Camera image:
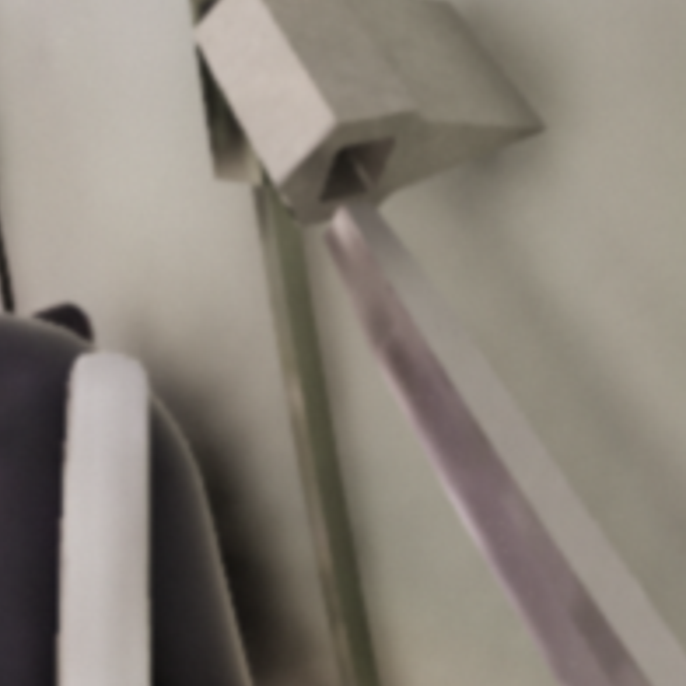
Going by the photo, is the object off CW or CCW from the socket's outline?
It's off 9° CW.
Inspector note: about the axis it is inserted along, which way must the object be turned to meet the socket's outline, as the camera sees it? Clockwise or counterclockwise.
counterclockwise
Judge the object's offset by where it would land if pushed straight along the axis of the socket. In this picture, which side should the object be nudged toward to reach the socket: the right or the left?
It should be nudged toward the right.
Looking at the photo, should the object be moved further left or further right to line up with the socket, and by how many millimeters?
Further right, 4 mm
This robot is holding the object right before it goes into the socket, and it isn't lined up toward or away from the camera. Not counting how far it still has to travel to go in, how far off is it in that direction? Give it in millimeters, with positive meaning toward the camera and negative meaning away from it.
-7 mm
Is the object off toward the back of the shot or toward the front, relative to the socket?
Toward the back
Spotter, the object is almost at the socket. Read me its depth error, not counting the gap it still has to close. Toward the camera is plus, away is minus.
-7 mm
